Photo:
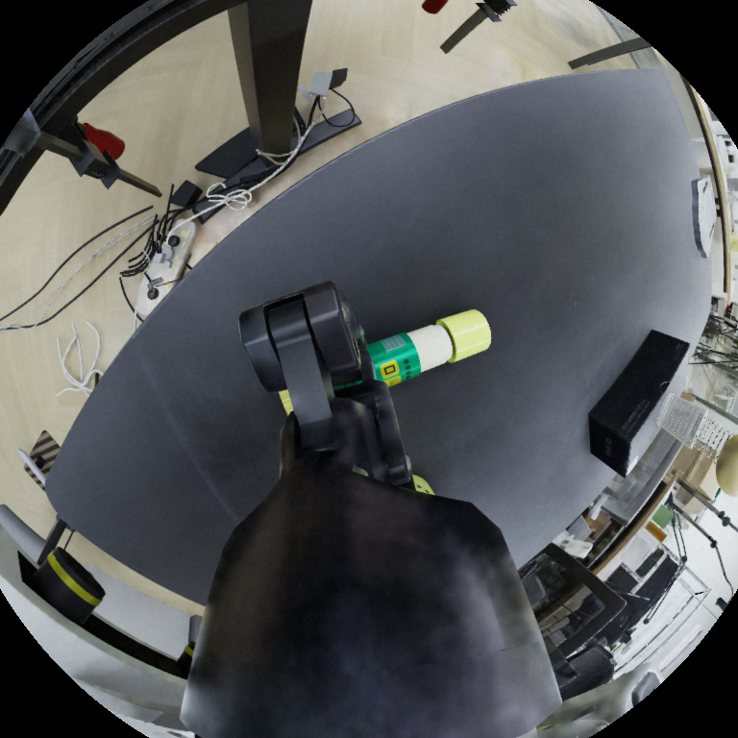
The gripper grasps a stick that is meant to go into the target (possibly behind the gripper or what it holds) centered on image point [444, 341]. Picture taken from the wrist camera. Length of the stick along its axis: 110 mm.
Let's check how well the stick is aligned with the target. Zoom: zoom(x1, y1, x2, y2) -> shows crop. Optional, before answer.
zoom(360, 270, 490, 400)
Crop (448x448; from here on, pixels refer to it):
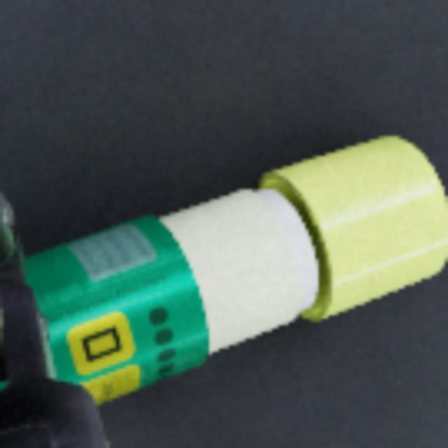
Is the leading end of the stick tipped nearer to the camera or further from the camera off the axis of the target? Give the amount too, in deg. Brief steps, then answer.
If it were straight, the stick would be seen about 66° from end-on
It's seen about 65° from end-on
Its tail end leans 66 - 65 = 1° nearer to the camera, so its leading end points further from the camera
Answer: Further, 1°
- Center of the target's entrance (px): (291, 247)
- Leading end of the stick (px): (286, 248)
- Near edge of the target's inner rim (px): (319, 237)
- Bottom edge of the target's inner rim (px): (314, 313)
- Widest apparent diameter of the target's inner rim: 140 px
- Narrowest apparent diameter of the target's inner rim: 57 px
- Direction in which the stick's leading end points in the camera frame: [0.93, -0.34, 0.16]
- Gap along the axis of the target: 1.8 mm
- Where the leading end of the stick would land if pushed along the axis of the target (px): (294, 245)
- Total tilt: 1°
